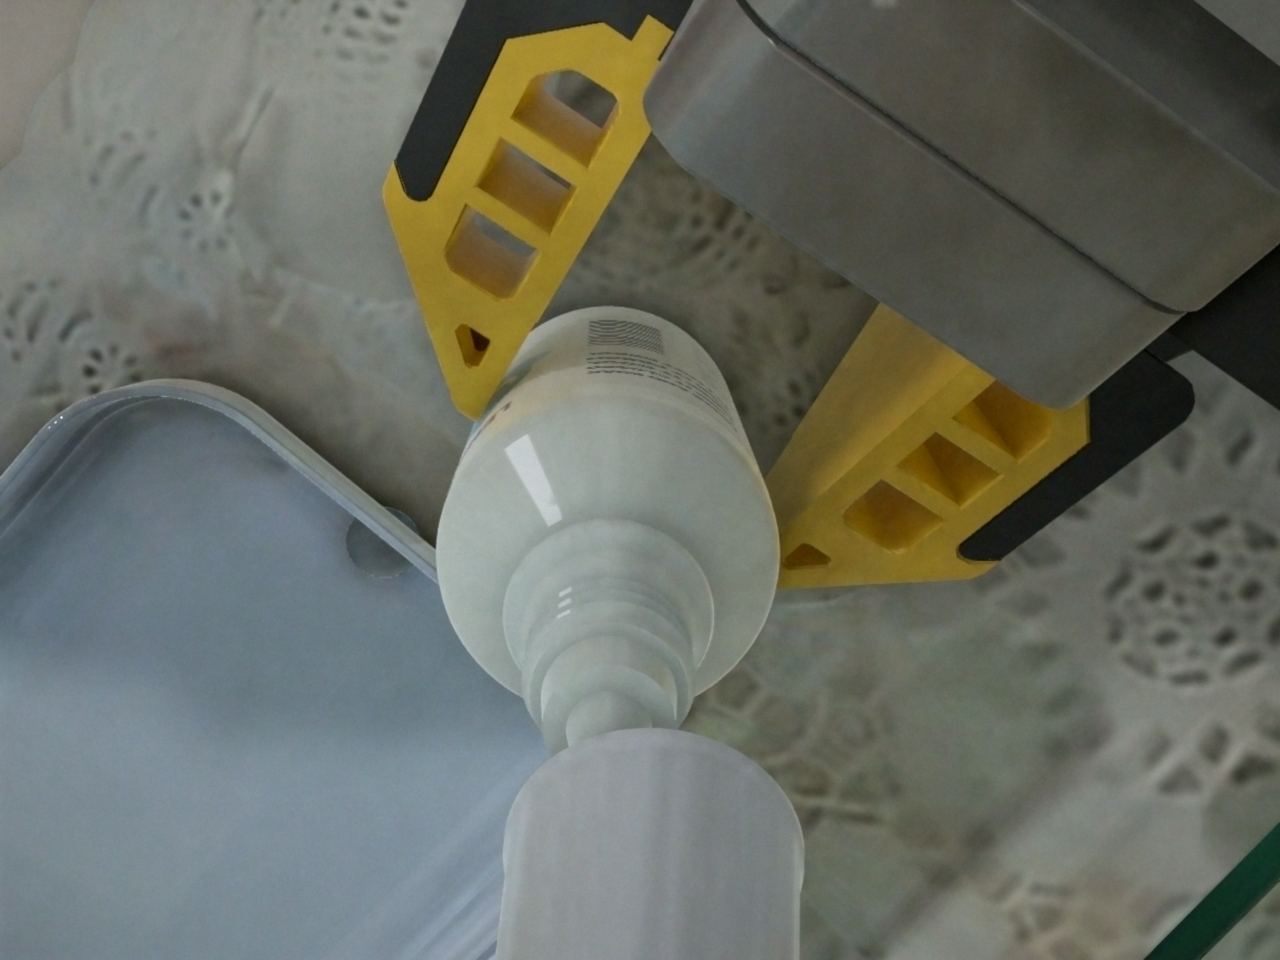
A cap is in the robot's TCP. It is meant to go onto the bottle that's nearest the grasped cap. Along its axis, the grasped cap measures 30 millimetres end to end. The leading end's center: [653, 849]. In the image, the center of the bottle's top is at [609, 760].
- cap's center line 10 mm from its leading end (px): [648, 936]

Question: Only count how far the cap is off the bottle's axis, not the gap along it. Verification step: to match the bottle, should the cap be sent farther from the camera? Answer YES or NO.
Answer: NO

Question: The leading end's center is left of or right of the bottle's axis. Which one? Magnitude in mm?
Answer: 3.8 mm right

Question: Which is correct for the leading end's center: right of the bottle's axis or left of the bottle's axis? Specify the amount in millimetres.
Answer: 3.8 mm right

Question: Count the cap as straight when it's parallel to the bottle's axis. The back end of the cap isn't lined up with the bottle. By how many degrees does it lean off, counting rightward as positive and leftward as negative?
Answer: -3.6°

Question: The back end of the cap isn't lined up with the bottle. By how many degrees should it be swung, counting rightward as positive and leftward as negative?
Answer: +3.6°
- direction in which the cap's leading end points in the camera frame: [0.05, -0.39, 0.92]
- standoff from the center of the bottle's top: 11.4 mm

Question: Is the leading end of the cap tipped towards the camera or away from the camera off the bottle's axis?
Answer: towards
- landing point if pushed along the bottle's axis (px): [650, 779]
